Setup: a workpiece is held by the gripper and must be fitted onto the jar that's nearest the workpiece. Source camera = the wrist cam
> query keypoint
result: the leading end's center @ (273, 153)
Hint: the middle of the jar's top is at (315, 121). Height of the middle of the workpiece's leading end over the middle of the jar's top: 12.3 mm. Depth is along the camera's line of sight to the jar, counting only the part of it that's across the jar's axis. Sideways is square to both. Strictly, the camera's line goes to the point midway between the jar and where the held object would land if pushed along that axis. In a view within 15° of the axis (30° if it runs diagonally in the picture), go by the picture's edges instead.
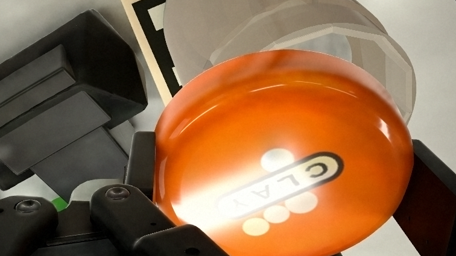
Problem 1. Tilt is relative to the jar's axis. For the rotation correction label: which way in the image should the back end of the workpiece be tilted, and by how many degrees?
Right, 11.8°

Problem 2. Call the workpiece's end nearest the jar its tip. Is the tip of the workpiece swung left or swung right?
It's swung right.

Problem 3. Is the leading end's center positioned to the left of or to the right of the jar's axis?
Left

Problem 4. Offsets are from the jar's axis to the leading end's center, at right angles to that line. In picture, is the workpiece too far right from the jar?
No
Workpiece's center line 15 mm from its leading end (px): (280, 189)
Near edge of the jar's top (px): (272, 47)
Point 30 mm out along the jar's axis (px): (357, 183)
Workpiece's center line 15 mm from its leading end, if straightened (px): (291, 186)
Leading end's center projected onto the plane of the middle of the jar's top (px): (261, 130)
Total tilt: 12.2 deg
